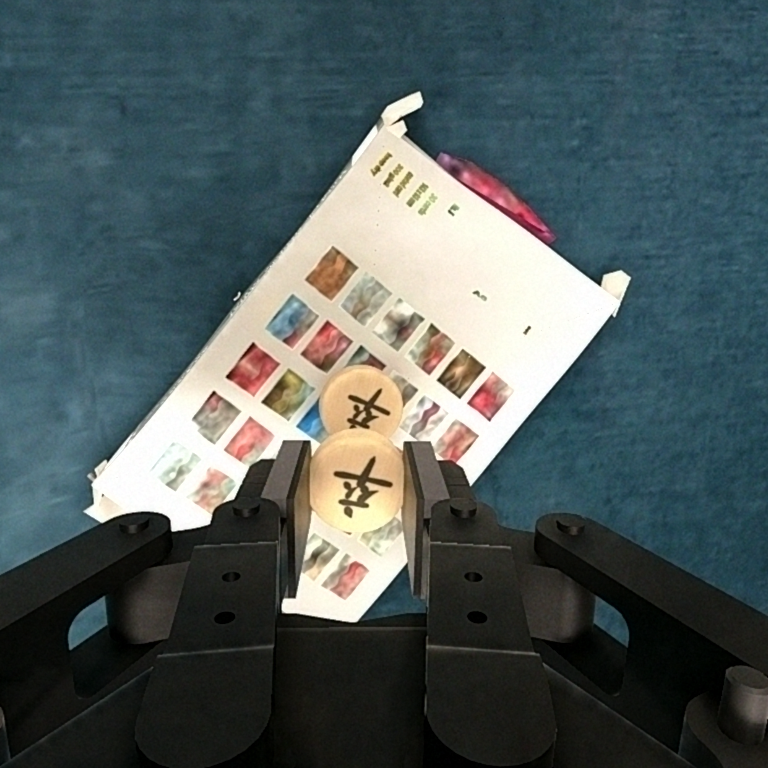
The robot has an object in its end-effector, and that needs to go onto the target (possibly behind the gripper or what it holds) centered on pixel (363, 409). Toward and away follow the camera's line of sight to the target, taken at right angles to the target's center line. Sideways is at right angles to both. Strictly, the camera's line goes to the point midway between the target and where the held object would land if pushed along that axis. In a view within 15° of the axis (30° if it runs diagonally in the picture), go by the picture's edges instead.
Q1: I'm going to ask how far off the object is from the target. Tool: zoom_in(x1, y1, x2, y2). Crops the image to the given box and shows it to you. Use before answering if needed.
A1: zoom_in(190, 320, 480, 610)
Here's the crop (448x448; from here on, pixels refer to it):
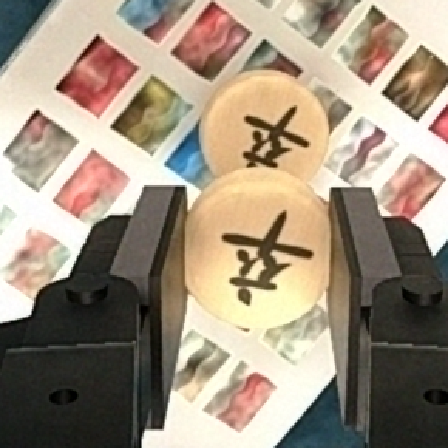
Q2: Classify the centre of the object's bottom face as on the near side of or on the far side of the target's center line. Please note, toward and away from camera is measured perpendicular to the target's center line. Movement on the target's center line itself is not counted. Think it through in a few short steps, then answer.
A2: Leading end at [258, 237], target at [267, 138]
Gap along the axis ≈ 26.8 mm
Pushed straight on, it lands at [240, 196]
Its miss has a component of 37.8 px to the far side
Scale that way ≈ 4.92 px/mm
Offset = 37.8 / 4.92 = 7.7 mm
So: Far side
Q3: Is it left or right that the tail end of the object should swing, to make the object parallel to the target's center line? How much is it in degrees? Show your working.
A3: Leading end at [258, 237]
10 mm back along its center line: [257, 257]
If it were straight, that would be at [266, 256]
The difference has a component of 8.2 px left
At about 6.29 px/mm, that's 8.2 / 6.29 = 1.3 mm
Its tail end leans asin(1.3 / 10) = 7° that way, so its leading end points right
So: 7 deg right
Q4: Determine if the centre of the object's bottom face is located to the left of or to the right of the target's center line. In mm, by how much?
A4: 10.0 mm left
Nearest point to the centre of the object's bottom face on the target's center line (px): [289, 171]
